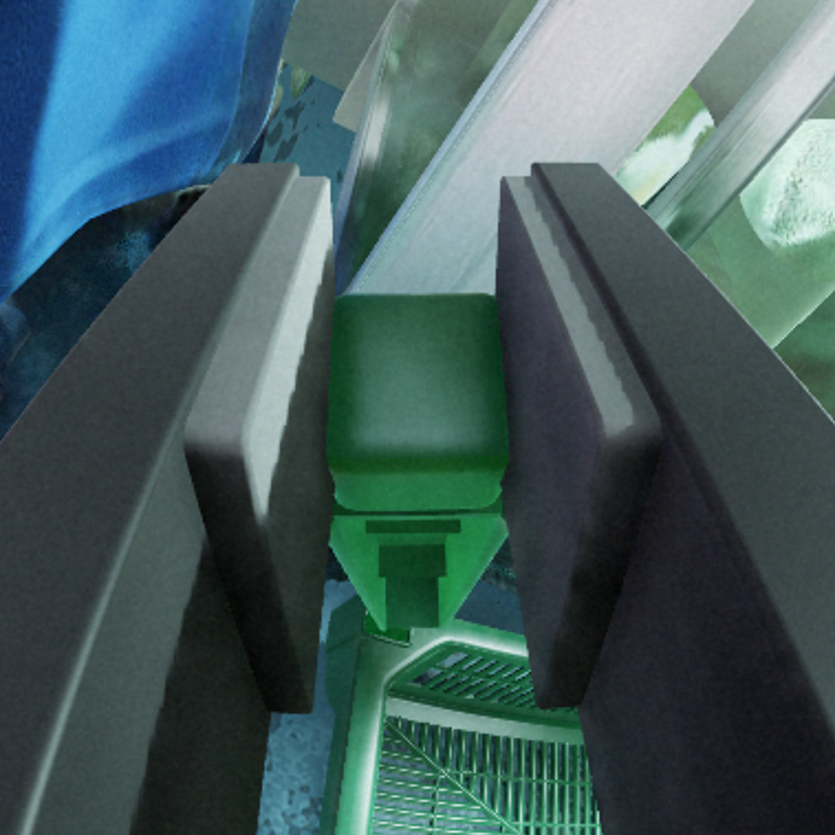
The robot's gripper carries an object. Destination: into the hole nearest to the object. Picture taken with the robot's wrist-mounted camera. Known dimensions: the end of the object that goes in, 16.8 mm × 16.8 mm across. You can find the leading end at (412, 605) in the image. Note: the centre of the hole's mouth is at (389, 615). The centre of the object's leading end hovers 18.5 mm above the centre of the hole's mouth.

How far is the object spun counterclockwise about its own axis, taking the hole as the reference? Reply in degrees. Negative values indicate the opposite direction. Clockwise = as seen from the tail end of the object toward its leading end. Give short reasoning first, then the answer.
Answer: Across its leading end, its midline runs from (388, 606) to (435, 605)
Matched to the hole, that would run from (388, 601) to (435, 609)
So it's rolled about 11° counterclockwise
So: 11
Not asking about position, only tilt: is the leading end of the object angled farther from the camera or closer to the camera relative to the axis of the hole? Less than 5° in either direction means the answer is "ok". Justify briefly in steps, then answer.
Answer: Leading end at (412, 605)
50 mm back along its center line: (412, 588)
If it were straight, that would be at (489, 556)
The difference has a component of 67.1 px closer to the camera
At about 2.68 px/mm, that's 67.1 / 2.68 = 25.0 mm
Its tail end leans asin(25.0 / 50) = 30° that way, so its leading end points farther from the camera
So: farther
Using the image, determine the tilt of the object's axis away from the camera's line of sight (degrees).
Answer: 6°
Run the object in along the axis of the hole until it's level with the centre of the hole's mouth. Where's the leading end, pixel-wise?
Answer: (388, 619)
